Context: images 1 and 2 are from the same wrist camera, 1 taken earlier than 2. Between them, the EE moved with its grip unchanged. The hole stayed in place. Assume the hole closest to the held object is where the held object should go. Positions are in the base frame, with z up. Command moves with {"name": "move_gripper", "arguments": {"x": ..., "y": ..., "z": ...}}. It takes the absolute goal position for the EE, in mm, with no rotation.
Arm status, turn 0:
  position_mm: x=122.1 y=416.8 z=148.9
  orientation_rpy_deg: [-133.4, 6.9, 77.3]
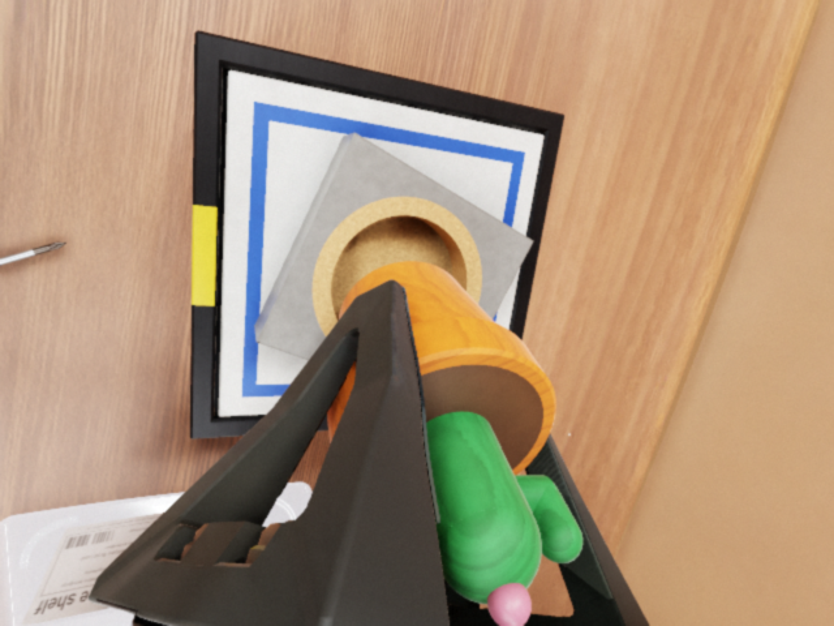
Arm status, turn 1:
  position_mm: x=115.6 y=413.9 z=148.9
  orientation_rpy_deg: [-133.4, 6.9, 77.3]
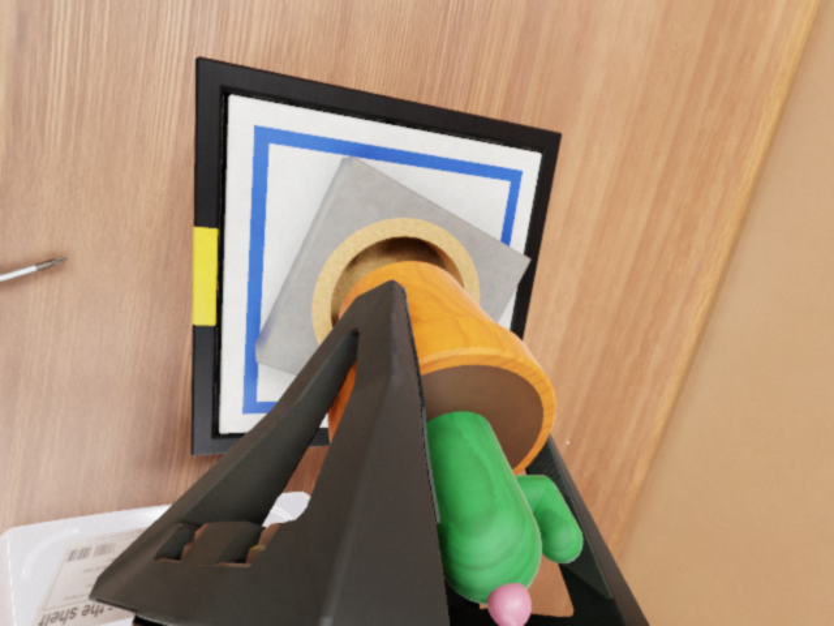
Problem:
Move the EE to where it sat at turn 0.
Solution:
{"name": "move_gripper", "arguments": {"x": 122.1, "y": 416.8, "z": 148.9}}
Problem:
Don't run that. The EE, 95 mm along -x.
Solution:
{"name": "move_gripper", "arguments": {"x": 20.6, "y": 413.9, "z": 148.9}}
